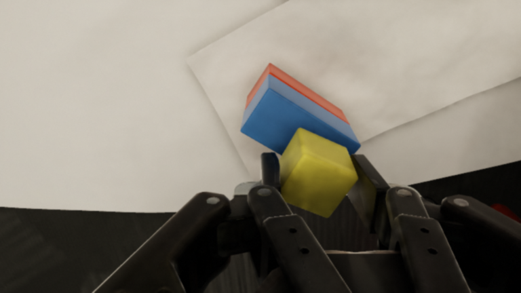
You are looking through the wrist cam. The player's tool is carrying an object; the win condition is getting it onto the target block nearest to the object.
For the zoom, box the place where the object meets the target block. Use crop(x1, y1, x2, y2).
crop(190, 30, 430, 270)
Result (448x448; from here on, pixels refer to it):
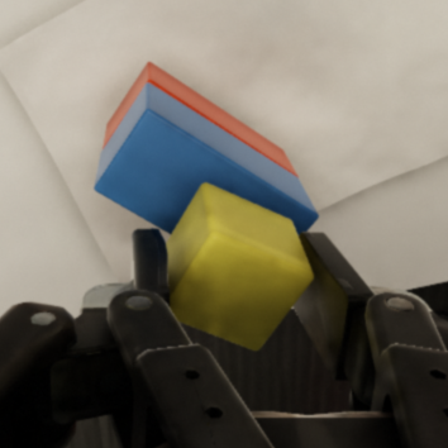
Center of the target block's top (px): (207, 203)
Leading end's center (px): (224, 237)
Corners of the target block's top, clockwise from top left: (147, 107), (321, 216), (260, 288), (91, 190)
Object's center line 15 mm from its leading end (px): (230, 267)
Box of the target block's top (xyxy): [91, 107, 321, 288]
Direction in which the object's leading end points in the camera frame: [0.01, -0.50, 0.86]
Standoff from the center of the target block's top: 0.24 cm
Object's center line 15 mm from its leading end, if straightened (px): (230, 264)
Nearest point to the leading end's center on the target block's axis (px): (208, 207)
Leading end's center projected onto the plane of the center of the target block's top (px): (223, 233)

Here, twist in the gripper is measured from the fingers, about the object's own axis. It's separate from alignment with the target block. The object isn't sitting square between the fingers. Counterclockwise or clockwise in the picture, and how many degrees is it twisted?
Clockwise, 24°

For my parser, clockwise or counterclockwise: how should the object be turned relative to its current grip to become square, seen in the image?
counterclockwise

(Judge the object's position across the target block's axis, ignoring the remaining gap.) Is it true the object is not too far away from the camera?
No

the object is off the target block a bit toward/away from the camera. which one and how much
away, 10.3 mm

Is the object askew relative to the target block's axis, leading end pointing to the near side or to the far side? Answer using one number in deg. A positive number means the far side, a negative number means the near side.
-4

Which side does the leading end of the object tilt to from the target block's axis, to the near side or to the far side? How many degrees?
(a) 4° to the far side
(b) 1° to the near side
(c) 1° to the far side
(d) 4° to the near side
d

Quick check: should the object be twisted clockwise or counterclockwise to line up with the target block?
clockwise

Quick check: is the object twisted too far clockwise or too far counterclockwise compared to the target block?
counterclockwise

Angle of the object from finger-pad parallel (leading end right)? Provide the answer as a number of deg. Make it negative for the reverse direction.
2
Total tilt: 4°
